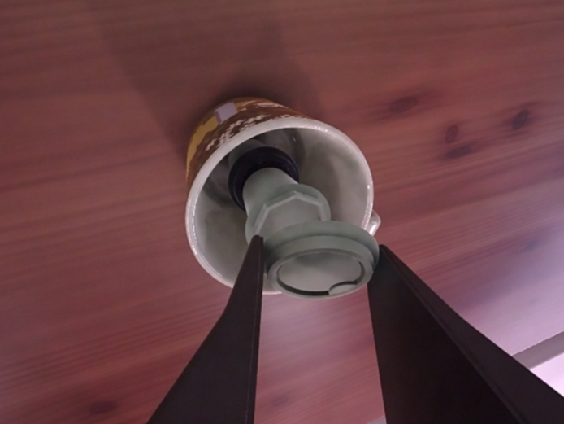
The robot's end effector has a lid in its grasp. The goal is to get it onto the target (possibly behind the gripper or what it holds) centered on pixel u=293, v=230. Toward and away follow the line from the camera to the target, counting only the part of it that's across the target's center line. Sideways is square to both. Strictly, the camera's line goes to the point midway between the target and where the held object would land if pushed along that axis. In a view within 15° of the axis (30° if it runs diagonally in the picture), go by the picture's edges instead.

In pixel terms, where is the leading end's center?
[318, 255]
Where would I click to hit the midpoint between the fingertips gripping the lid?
[314, 245]
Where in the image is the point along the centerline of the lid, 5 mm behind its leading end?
[319, 270]
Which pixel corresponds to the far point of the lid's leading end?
[340, 280]
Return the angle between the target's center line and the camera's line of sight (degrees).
36
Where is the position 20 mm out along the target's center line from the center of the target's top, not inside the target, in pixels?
[312, 259]
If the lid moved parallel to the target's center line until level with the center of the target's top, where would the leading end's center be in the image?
[288, 211]
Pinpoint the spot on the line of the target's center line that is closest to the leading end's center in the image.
[323, 276]
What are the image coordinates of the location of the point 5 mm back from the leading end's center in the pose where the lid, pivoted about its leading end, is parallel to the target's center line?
[325, 265]
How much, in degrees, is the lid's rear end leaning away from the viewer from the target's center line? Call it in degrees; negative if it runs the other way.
14
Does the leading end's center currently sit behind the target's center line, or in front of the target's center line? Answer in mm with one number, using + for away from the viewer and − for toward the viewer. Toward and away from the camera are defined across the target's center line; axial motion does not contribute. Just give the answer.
-8.5
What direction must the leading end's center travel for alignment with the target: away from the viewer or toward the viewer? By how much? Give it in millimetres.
8.5 mm away
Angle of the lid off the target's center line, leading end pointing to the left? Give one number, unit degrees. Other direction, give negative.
-26
